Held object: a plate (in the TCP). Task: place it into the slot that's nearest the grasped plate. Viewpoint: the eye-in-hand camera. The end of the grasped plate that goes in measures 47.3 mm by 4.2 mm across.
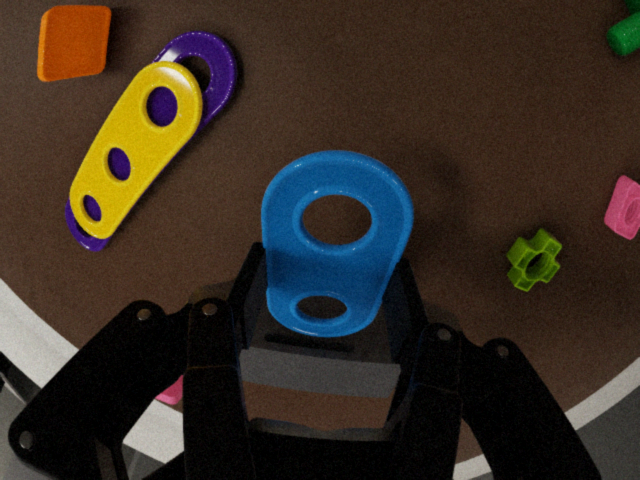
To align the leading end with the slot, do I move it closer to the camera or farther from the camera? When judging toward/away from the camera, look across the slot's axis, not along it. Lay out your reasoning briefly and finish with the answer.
Leading end at (317, 334), slot at (309, 343)
Gap along the axis ≈ 4.8 mm
Pushed straight in, it lands at (316, 339)
Its miss has a component of 5.0 px farther from the camera
Scale that way ≈ 1.41 px/mm
Offset = 5.0 / 1.41 = 3.5 mm
Answer: Closer

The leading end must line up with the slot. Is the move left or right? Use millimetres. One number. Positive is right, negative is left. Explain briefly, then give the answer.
Leading end at (317, 334), slot at (309, 343)
Gap along the axis ≈ 4.8 mm
Pushed straight in, it lands at (316, 339)
Its miss has a component of 6.2 px right
Scale that way ≈ 1.83 px/mm
Offset = 6.2 / 1.83 = 3.4 mm
Answer: -3.4

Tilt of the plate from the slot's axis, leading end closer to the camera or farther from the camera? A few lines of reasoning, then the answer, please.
Leading end at (317, 334)
50 mm back along its center line: (327, 275)
If it were straight, that would be at (330, 260)
The difference has a component of 13.7 px closer to the camera
At about 1.45 px/mm, that's 13.7 / 1.45 = 9.4 mm
Its tail end leans asin(9.4 / 50) = 11° that way, so its leading end points farther from the camera
Answer: Farther
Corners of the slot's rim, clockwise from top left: (266, 332), (354, 344), (354, 353), (263, 340)
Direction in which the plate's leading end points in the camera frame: [-0.09, 0.73, 0.68]
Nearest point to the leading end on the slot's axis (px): (310, 338)
